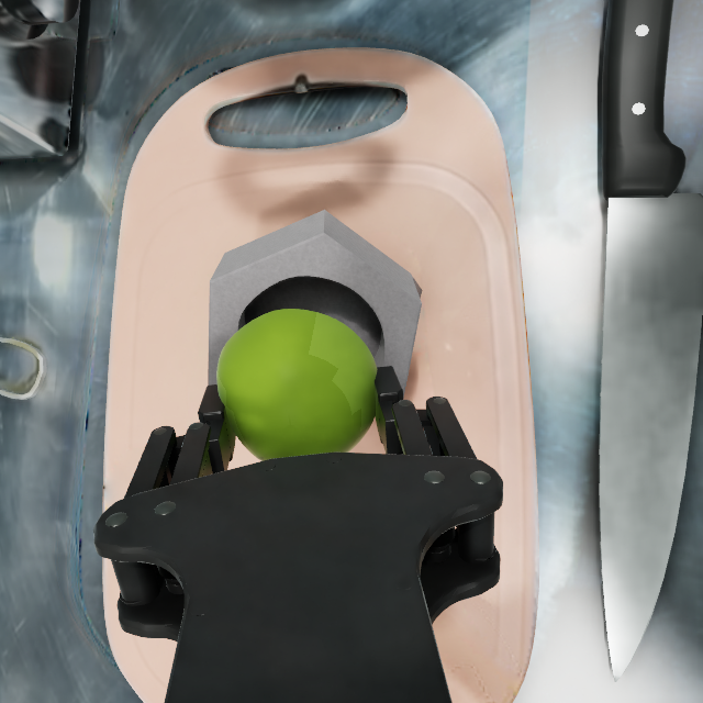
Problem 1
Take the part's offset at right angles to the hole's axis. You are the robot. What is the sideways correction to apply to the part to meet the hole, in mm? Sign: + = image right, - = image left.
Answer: +3.3 mm
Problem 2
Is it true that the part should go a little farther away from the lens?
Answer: No
